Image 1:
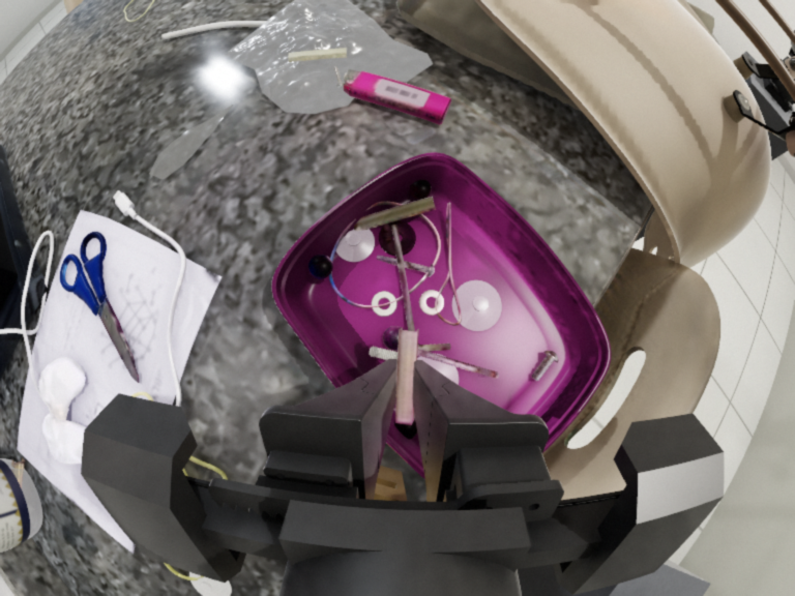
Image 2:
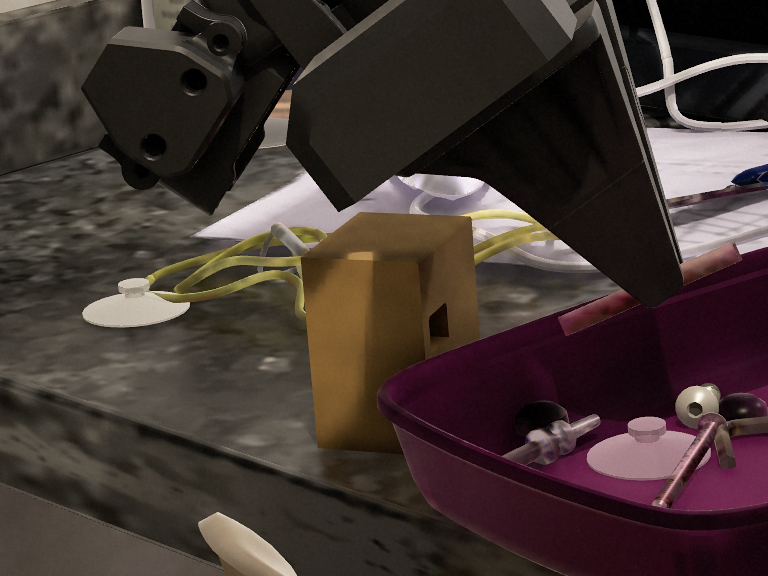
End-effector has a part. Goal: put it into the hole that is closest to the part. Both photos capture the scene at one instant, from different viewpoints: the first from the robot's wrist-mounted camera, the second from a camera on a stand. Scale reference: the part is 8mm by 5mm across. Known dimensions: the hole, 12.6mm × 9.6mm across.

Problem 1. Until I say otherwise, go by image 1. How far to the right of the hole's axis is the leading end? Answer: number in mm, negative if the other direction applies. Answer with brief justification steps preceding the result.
Leading end at (404, 421), hole at (384, 482)
Gap along the axis ≈ 32.9 mm
Pushed straight in, it lands at (383, 483)
Its miss has a component of 0.7 px to the left
Scale that way ≈ 2.06 px/mm
Offset = 0.7 / 2.06 = 0.3 mm
=> -0.3

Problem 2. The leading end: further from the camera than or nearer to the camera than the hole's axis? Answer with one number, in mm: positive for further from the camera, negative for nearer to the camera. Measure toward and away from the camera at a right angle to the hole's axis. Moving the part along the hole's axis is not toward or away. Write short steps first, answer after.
Image 1: leading end at (404, 421), hole at (384, 482)
Image 2: leading end at (564, 326), hole at (438, 327)
Let g be the gap along the axis, d the offset away from image 1's camera, and s the offset to the right in image 1
s ≈ -0.3 mm
In image 1 it looks 30.8 mm out along the axis: 0.95 g + 0.3 d = 30.8
In image 2 it looks -2.1 mm across the axis (down is positive): 0.97 d + 0.24 s = -2.1
Solving: g = 33.1 mm, d = -2.1 mm
=> -2.1

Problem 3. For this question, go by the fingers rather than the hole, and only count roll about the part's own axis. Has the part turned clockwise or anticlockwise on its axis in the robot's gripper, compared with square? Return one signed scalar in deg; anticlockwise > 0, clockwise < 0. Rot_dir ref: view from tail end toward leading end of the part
-14

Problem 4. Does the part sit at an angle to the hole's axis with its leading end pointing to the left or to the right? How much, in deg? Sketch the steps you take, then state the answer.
Leading end at (404, 421)
30 mm back along its center line: (407, 363)
If it were straight, that would be at (423, 362)
The difference has a component of 14.6 px to the left
At about 2.16 px/mm, that's 14.6 / 2.16 = 6.8 mm
Its tail end leans asin(6.8 / 30) = 13° that way, so its leading end points to the right
=> right, 13 deg

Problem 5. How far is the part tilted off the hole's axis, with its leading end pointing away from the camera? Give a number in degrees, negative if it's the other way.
+24

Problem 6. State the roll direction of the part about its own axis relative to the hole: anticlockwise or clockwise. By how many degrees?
clockwise, 14 deg
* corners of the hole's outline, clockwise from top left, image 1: (372, 476), (396, 483), (397, 489), (372, 481)
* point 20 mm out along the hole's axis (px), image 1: (397, 446)
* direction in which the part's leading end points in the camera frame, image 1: [-0.03, 0.98, 0.19]
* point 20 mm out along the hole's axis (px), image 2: (514, 331)
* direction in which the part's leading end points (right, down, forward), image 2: [-0.89, 0.40, 0.22]
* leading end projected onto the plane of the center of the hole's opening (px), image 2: (439, 319)

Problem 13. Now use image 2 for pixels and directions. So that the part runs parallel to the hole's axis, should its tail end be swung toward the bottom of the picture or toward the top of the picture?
down

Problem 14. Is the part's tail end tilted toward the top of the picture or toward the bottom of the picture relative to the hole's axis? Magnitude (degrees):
up, 26 deg
